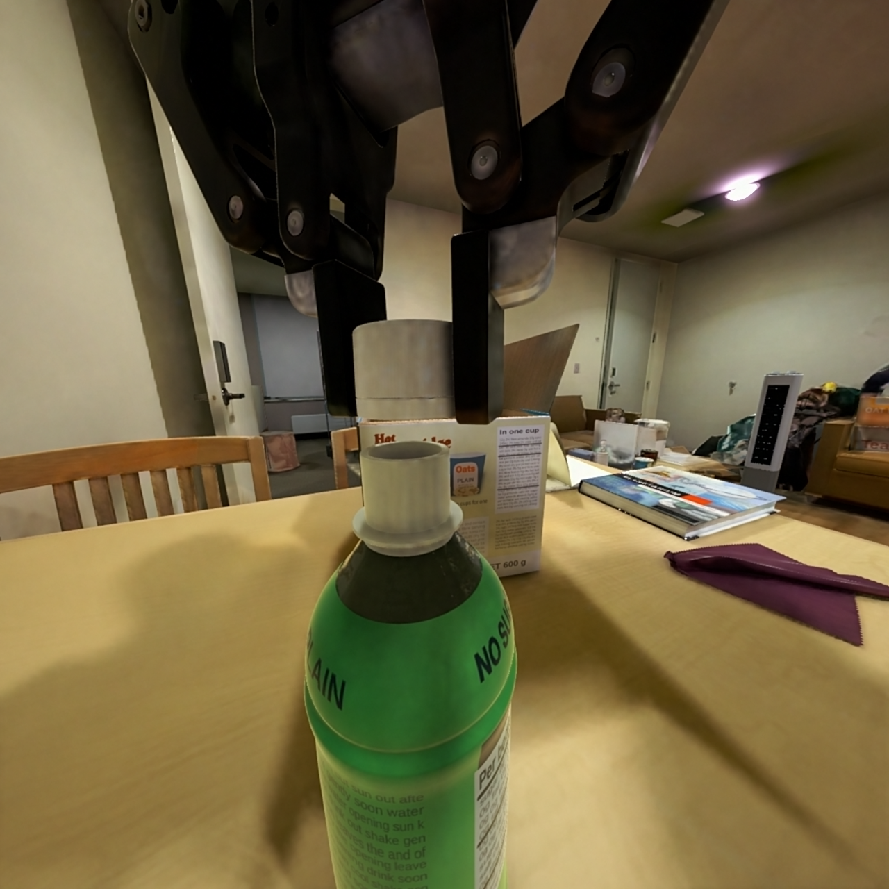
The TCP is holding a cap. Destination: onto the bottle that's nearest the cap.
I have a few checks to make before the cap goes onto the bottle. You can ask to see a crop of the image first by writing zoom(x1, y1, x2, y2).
zoom(300, 290, 520, 510)
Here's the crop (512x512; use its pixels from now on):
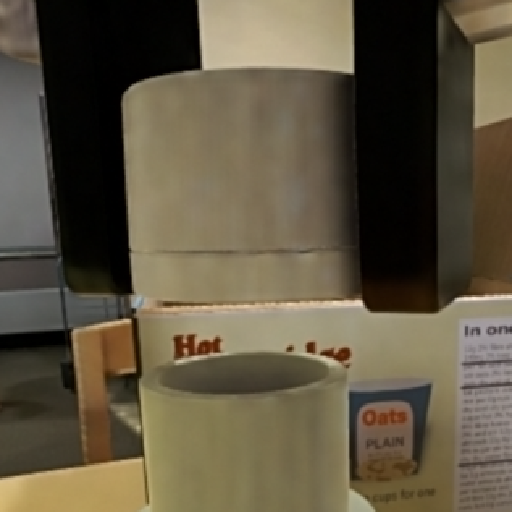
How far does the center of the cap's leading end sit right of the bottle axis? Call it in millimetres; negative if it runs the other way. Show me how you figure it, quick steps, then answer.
Bottom at (271, 285), bottle at (245, 370)
Gap along the axis ≈ 10.6 mm
Pushed straight on, it lands at (275, 374)
Its miss has a component of 30.0 px right
Scale that way ≈ 8.31 px/mm
Offset = 30.0 / 8.31 = 3.6 mm
Answer: 3.6
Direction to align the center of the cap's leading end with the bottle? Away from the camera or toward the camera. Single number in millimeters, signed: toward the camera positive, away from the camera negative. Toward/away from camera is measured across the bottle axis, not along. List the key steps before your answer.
Bottom at (271, 285), bottle at (245, 370)
Gap along the axis ≈ 10.6 mm
Pushed straight on, it lands at (275, 374)
Its miss has a component of 5.3 px toward the camera
Scale that way ≈ 1.91 px/mm
Offset = 5.3 / 1.91 = 2.8 mm
Answer: -2.8
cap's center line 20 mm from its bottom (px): (263, 101)
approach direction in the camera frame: [0.02, 0.98, 0.21]
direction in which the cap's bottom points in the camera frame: [0.02, 0.98, 0.22]
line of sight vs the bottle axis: 77°
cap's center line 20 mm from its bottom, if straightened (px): (264, 102)
